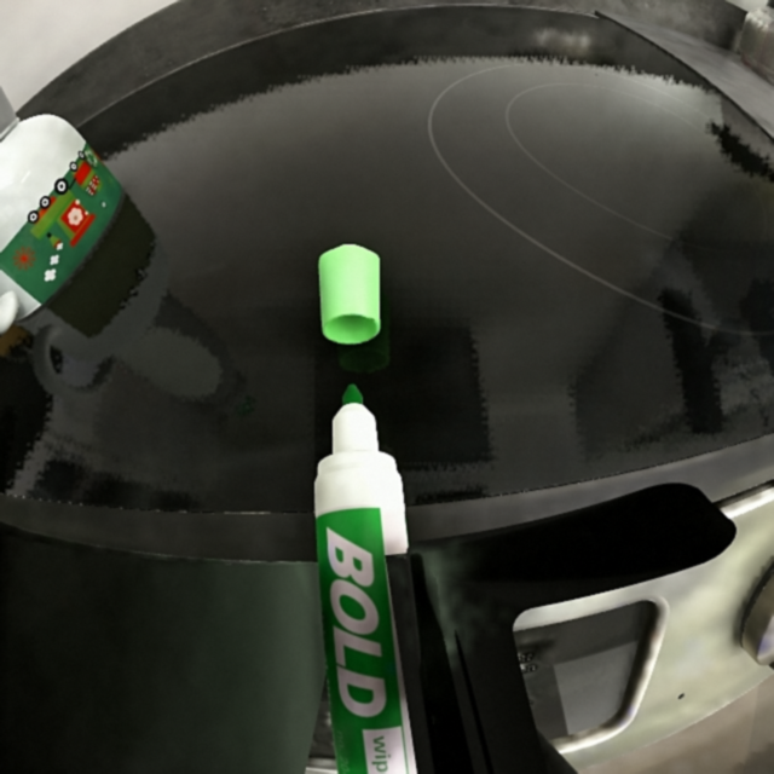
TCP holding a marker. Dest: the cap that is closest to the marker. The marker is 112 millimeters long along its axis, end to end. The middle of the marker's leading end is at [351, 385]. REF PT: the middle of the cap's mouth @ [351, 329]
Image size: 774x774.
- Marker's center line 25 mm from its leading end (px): [358, 492]
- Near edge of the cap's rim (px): [350, 314]
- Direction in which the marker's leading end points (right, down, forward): [-0.10, -0.84, 0.53]
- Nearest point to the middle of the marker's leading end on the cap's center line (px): [354, 397]
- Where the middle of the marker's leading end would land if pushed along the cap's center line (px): [349, 314]
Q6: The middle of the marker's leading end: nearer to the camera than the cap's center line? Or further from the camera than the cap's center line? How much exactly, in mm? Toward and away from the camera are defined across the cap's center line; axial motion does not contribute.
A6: 8 mm nearer
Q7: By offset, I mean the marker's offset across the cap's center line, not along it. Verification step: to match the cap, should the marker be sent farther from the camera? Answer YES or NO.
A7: YES
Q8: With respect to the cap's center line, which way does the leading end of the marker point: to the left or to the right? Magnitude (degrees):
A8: 0 degrees
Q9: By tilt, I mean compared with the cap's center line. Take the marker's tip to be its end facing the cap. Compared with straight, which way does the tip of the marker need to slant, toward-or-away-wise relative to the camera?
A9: Toward the camera
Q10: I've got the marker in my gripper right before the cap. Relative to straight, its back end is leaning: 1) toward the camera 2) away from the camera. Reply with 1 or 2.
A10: 1
